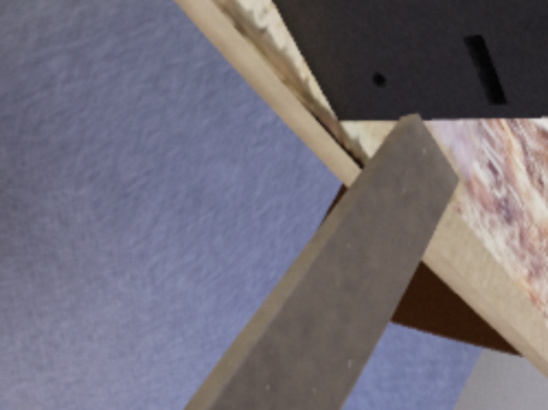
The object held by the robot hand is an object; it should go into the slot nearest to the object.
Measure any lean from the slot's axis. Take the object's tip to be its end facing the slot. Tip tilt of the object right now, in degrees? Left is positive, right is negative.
+4°
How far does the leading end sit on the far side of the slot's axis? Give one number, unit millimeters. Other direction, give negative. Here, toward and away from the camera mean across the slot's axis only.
+0.1
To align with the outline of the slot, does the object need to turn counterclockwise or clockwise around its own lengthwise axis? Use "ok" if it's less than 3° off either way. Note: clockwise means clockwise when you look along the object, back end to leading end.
Clockwise
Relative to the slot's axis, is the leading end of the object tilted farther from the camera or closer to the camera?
Farther
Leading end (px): [431, 148]
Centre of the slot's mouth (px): [486, 71]
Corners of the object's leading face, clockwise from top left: [400, 116], [417, 112], [460, 179], [443, 181]
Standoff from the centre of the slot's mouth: 34.6 mm
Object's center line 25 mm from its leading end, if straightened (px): [378, 222]
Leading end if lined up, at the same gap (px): [431, 148]
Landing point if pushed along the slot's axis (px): [485, 71]
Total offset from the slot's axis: 0.1 mm
